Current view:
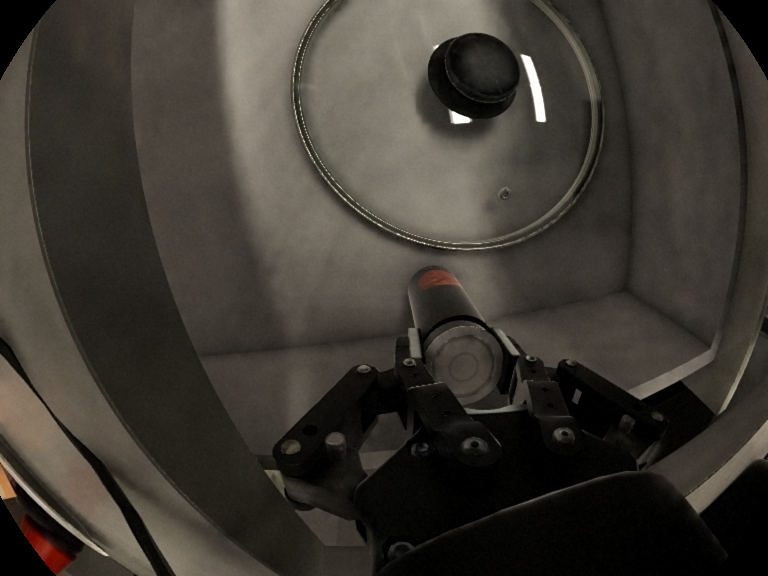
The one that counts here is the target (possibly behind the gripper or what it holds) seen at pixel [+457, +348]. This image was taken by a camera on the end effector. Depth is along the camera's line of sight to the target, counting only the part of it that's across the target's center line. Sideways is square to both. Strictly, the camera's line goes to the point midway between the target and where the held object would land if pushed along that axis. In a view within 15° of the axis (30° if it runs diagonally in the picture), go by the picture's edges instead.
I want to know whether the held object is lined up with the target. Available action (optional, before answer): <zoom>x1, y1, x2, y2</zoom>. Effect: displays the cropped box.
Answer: <zoom>350, 260, 500, 410</zoom>
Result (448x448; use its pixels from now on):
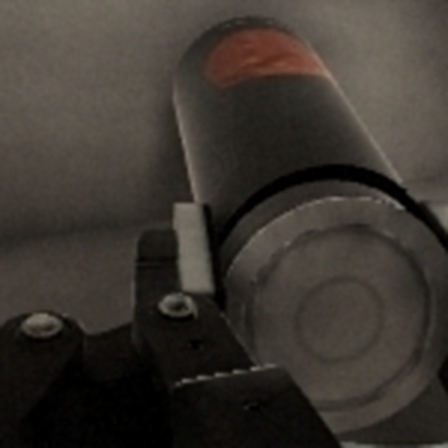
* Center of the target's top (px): (322, 264)
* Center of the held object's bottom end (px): (324, 295)
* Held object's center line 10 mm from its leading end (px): (336, 315)
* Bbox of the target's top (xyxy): [210, 164, 428, 352]
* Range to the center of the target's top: 16.3 cm
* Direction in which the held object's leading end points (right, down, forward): [0.03, -0.09, 1.00]
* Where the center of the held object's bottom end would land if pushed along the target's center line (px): (313, 268)
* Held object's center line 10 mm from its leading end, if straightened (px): (337, 329)
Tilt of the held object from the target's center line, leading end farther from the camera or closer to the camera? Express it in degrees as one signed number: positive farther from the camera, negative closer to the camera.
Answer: 15
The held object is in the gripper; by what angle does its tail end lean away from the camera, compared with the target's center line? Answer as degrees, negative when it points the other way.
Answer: -15
